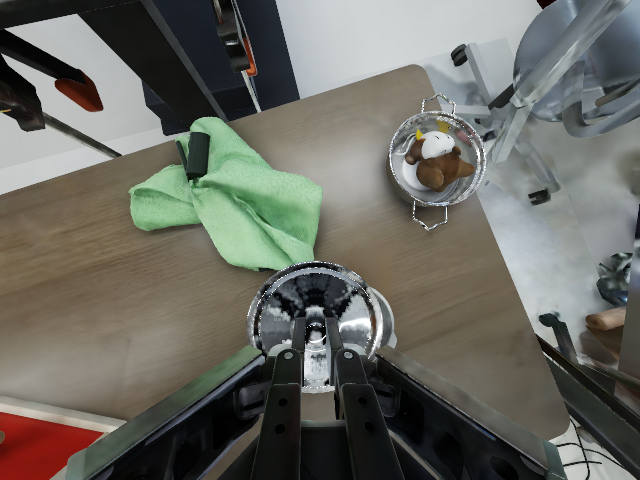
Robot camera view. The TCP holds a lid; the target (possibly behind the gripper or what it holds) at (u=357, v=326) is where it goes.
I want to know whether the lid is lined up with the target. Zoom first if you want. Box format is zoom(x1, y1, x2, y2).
zoom(120, 190, 410, 480)
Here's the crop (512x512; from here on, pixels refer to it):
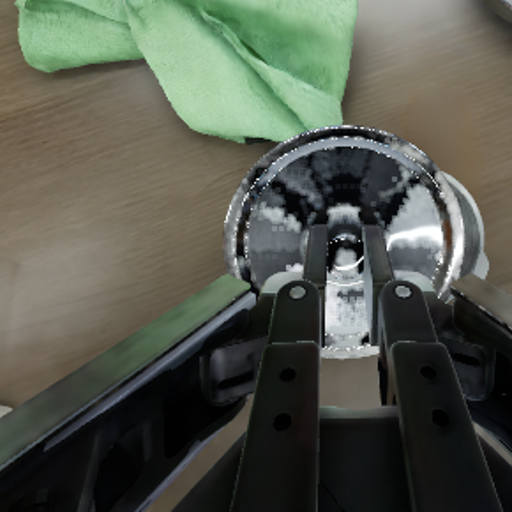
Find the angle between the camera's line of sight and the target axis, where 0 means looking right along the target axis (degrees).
21
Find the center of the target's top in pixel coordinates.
[418, 240]
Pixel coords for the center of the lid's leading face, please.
[345, 242]
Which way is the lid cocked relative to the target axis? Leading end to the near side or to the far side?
Near side
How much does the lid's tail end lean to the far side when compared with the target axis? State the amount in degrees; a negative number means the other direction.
9
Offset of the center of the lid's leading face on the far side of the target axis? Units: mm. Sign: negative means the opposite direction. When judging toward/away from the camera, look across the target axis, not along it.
-16.6
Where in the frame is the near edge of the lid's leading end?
[305, 130]
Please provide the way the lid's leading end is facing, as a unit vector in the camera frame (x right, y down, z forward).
[-0.04, -0.08, 1.00]
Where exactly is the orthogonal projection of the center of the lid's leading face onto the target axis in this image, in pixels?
[428, 256]
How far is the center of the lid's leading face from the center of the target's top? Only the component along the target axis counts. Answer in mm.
19.4 mm
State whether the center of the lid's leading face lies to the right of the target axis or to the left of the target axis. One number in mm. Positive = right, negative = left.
-30.7
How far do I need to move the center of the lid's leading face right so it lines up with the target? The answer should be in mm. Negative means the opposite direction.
30.7
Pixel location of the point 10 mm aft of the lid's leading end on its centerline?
[345, 255]
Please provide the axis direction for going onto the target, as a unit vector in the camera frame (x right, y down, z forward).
[-0.03, 0.08, 1.00]
